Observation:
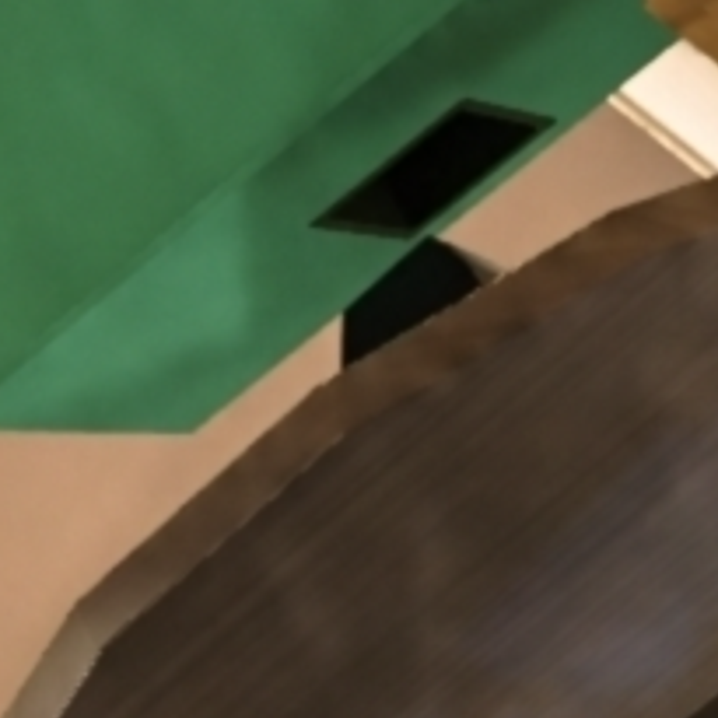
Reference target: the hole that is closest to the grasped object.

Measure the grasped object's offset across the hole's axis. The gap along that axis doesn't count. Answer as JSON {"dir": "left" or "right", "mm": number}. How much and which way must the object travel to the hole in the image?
{"dir": "right", "mm": 4.5}
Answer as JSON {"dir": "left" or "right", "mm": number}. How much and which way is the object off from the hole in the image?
{"dir": "left", "mm": 4.5}
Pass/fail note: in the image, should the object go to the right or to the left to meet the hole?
To the right
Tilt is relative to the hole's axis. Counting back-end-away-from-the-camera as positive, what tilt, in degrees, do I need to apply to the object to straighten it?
11 degrees
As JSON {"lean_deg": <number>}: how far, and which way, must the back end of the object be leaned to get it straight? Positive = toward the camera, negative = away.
{"lean_deg": -11}
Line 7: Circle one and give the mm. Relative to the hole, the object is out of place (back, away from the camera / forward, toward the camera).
Forward, toward the camera, 3.6 mm
